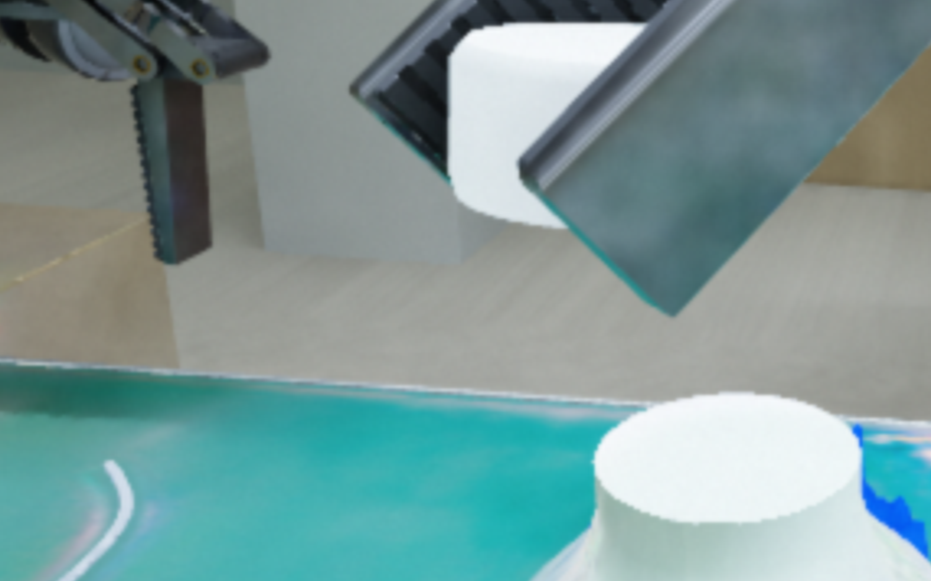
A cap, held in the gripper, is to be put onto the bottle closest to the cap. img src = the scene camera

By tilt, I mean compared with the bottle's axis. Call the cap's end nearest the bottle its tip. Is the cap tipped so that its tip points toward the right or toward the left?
Its tip points toward the left.
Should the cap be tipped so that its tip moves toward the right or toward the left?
Its tip should move toward the right.
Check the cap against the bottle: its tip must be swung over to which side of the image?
Right
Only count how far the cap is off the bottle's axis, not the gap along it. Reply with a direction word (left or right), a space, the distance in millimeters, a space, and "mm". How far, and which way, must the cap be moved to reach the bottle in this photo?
right 12.3 mm
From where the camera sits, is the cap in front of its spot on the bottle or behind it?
behind
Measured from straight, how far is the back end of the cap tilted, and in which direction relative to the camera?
2°, away from the camera
